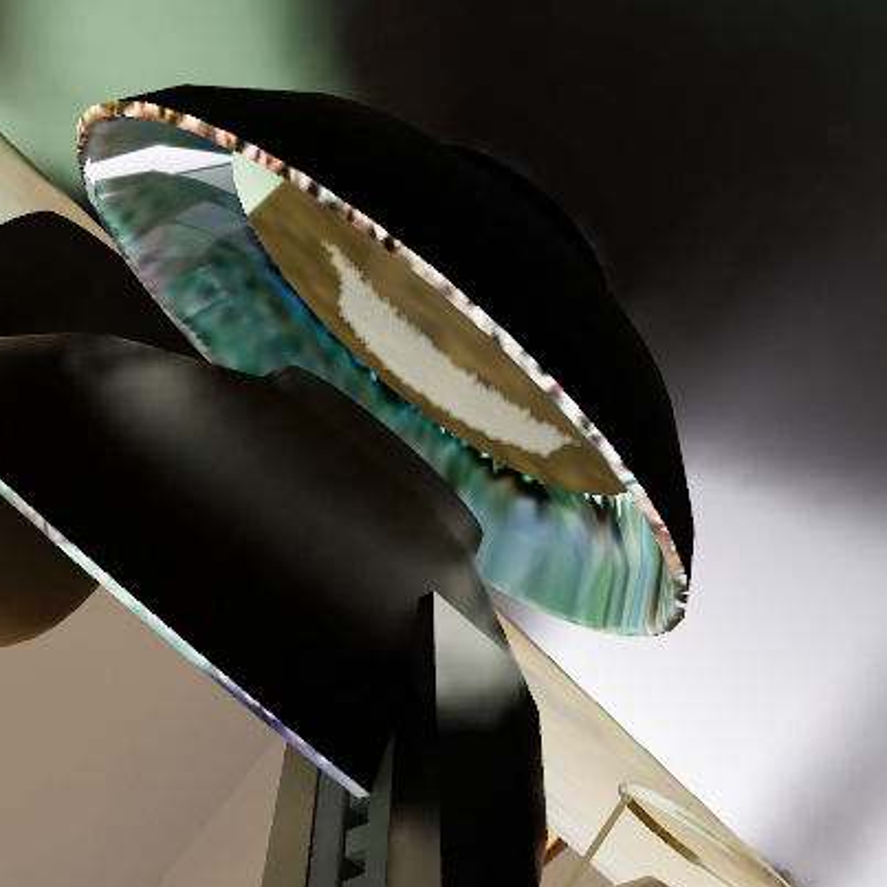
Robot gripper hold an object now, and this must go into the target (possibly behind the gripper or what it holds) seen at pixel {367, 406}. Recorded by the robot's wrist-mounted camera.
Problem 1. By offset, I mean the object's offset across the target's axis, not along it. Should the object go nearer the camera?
No
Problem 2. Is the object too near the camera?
Yes
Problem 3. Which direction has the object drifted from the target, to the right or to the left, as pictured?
It has drifted to the right.
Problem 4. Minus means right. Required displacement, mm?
4.7 mm
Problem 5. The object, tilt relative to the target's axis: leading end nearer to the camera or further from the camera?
nearer
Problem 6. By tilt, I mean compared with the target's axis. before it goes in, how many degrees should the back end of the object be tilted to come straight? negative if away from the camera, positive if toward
+4°
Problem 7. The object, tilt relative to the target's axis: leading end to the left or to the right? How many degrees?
1 degree right
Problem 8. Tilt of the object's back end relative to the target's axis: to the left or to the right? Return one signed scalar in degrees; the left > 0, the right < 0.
1
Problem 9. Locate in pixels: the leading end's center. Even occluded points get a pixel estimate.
[381, 454]
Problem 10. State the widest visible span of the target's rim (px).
740
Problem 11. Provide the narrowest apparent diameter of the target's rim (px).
203
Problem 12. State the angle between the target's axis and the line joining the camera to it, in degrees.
75
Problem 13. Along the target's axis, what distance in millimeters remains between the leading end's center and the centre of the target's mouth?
4.3 mm
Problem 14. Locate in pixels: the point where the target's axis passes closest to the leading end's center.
[343, 434]
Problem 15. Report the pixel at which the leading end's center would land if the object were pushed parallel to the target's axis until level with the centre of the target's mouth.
[406, 425]
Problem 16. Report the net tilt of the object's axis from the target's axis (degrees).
4
